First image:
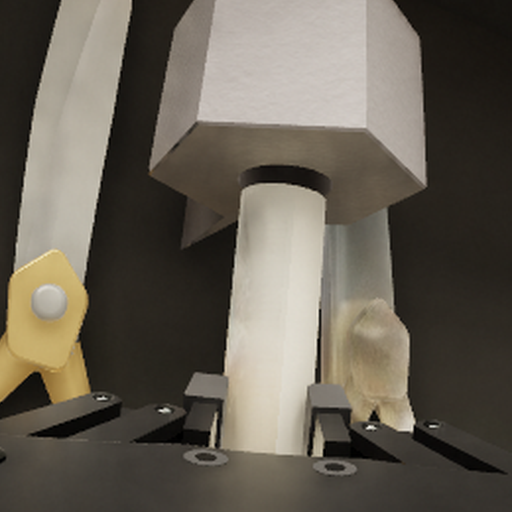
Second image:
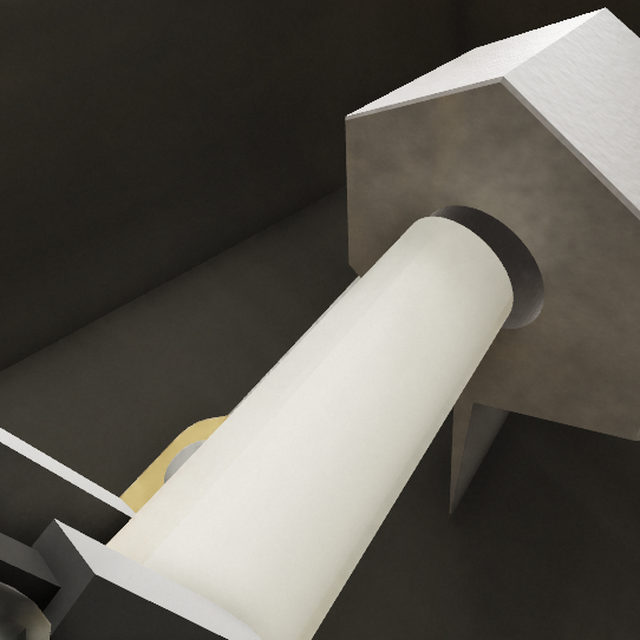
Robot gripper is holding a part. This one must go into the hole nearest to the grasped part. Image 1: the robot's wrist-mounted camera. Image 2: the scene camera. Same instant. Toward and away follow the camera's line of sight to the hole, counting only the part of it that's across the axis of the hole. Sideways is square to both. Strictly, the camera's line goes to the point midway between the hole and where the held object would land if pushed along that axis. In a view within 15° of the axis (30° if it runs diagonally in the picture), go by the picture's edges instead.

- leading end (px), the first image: (283, 196)
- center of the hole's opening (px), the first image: (285, 183)
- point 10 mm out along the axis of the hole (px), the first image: (282, 226)
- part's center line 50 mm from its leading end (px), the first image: (264, 430)
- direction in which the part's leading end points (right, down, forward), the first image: [0.08, -0.90, 0.44]
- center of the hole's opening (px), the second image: (478, 267)
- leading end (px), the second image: (457, 269)
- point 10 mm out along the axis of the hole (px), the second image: (440, 313)
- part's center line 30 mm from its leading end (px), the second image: (294, 478)
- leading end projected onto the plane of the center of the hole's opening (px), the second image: (472, 253)
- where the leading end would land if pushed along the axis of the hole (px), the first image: (284, 179)
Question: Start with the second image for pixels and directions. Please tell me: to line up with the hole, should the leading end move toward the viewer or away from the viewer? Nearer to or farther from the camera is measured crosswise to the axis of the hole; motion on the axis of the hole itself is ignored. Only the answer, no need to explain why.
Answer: away
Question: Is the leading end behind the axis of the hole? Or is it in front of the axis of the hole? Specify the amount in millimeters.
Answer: in front, 1 mm
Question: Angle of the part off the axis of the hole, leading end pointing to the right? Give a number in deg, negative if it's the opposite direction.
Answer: -3
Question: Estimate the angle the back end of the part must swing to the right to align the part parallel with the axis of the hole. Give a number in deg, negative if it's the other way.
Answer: -3
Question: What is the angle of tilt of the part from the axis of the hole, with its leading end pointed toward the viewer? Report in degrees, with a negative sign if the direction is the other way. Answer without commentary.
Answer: 3
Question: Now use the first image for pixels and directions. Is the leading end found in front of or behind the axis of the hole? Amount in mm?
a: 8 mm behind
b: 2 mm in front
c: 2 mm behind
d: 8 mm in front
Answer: b
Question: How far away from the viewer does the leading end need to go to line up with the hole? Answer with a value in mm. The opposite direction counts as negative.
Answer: 2
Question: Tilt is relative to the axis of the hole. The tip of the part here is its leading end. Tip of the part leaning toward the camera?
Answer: Yes
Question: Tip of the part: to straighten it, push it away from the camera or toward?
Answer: Away
